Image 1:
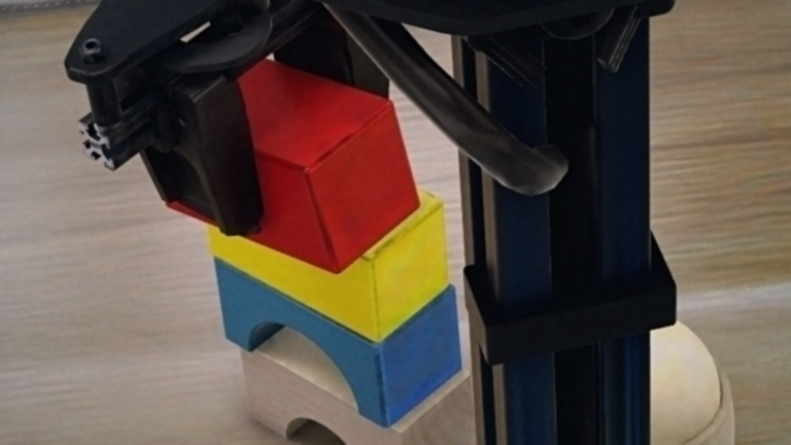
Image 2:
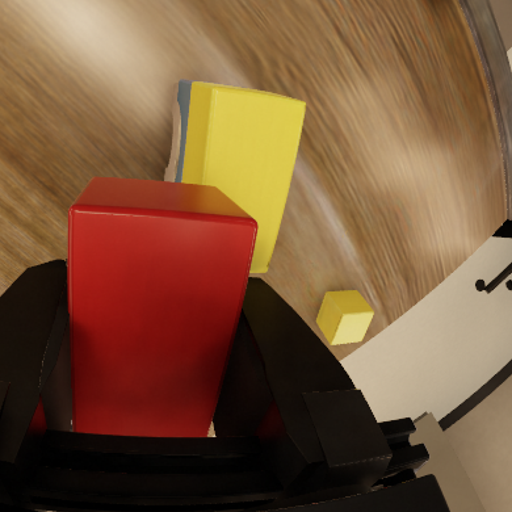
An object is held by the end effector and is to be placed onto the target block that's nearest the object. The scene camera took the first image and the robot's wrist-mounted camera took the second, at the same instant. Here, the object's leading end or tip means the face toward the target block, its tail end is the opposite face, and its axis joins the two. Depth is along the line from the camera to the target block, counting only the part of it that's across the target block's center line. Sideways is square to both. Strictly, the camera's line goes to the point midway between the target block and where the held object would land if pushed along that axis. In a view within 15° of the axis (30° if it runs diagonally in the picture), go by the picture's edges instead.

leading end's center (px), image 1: (292, 207)
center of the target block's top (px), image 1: (321, 184)
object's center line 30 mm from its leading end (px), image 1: (262, 105)
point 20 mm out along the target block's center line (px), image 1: (314, 122)
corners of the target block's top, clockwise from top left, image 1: (196, 169), (276, 113), (448, 199), (369, 260)
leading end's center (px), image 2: (144, 296)
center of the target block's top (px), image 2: (247, 191)
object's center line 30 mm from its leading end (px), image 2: (149, 368)
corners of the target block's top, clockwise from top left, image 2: (212, 84), (308, 102), (268, 275), (187, 273)
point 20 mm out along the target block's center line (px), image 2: (271, 218)
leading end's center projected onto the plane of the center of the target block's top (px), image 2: (139, 252)
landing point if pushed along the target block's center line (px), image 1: (302, 282)

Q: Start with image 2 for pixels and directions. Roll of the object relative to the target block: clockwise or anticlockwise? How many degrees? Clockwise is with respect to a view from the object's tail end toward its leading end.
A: clockwise, 1 degree

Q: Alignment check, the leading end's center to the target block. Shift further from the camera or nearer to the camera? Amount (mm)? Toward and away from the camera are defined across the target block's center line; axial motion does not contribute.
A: nearer, 4 mm

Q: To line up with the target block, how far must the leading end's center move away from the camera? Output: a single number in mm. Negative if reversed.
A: -4

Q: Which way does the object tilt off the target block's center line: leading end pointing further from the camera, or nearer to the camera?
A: further

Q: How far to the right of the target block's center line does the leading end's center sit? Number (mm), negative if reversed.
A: -38

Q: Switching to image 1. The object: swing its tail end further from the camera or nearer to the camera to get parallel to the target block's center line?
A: nearer

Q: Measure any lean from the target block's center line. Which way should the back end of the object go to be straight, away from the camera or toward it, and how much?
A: Toward the camera, 5 degrees.
